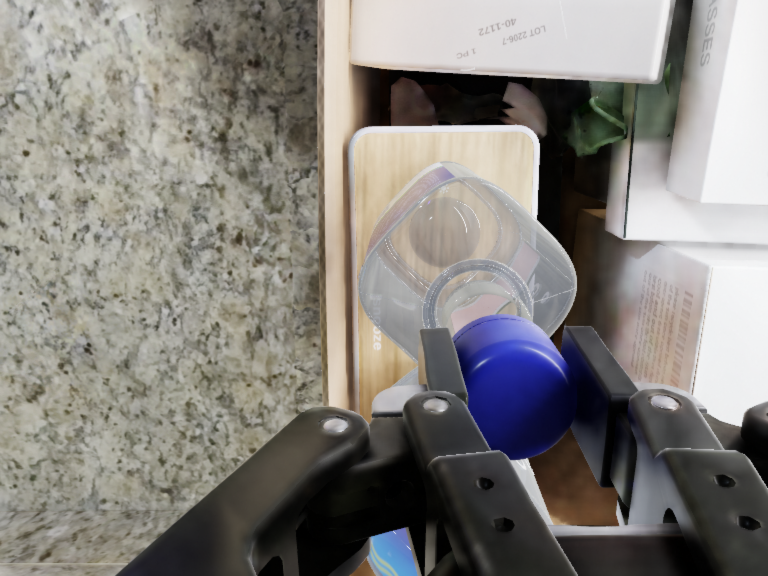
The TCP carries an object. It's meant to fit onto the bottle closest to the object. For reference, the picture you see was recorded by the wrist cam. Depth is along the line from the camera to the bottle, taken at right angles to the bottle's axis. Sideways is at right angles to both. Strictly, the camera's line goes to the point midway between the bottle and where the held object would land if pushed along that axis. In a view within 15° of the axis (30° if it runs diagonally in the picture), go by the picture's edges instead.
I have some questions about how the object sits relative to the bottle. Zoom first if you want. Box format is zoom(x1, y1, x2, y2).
zoom(400, 270, 640, 510)
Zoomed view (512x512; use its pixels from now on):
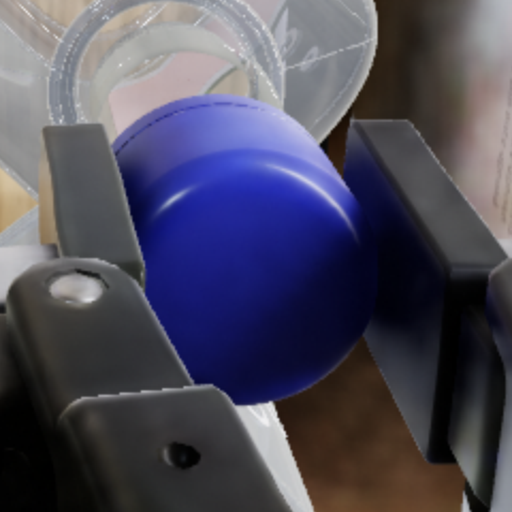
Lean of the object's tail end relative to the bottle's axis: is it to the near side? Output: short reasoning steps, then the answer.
Leading end at (210, 213)
20 mm back along its center line: (242, 283)
If it were straight, that would be at (236, 278)
The difference has a component of 7.1 px to the far side
At about 8.68 px/mm, that's 7.1 / 8.68 = 0.8 mm
Its tail end leans asin(0.8 / 20) = 2° that way, so its leading end points to the near side
=> No
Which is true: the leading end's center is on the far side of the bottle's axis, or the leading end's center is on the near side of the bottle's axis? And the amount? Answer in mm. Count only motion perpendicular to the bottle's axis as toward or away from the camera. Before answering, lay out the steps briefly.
Leading end at (210, 213), bottle at (184, 136)
Gap along the axis ≈ 5.6 mm
Pushed straight on, it lands at (204, 197)
Its miss has a component of 64.2 px to the far side
Scale that way ≈ 7.65 px/mm
Offset = 64.2 / 7.65 = 8.4 mm
=> Far side, 8.4 mm
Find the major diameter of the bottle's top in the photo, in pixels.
207 px
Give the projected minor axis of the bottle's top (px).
193 px
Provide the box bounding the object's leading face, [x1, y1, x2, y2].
[84, 93, 336, 328]
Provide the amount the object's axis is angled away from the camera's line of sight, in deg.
24 degrees
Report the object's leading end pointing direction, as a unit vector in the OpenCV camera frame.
[-0.01, -0.26, 0.97]
